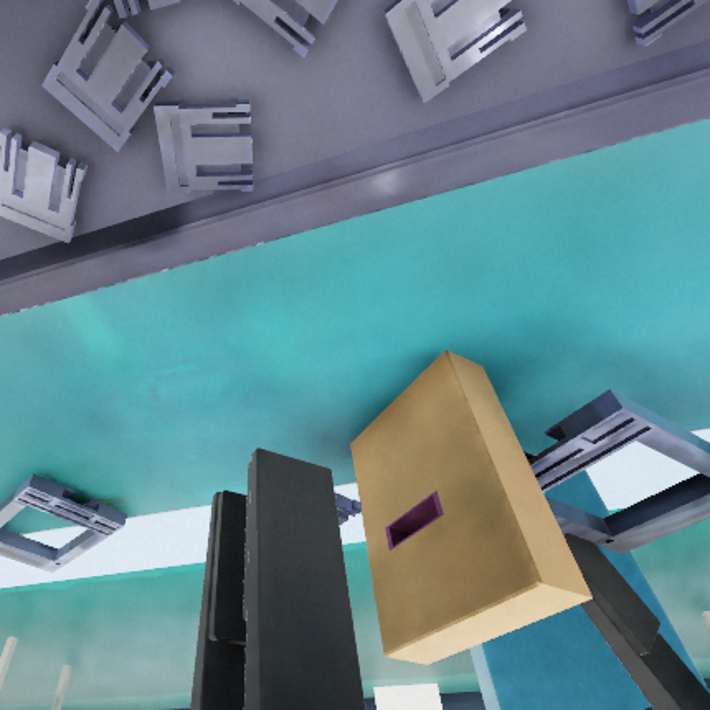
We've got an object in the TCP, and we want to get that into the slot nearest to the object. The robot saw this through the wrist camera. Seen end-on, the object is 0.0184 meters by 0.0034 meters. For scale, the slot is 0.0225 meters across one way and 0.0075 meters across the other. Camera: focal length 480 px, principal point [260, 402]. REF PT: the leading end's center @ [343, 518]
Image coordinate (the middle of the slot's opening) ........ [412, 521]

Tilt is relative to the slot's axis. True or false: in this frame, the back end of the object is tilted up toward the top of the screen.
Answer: True

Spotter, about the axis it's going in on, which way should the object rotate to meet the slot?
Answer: Counterclockwise

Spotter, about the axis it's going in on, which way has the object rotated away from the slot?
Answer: Clockwise

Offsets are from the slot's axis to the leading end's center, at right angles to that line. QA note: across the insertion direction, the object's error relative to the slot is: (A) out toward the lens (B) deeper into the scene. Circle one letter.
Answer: A

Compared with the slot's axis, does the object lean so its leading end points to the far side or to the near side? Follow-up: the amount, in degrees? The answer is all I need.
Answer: near side, 3°

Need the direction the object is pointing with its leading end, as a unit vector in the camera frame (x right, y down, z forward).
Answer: [0.87, 0.42, 0.25]

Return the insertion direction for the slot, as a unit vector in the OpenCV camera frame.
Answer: [0.89, 0.32, 0.32]

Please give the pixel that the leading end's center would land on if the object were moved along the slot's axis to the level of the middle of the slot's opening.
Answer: [412, 538]

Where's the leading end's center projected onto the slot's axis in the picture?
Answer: [344, 500]
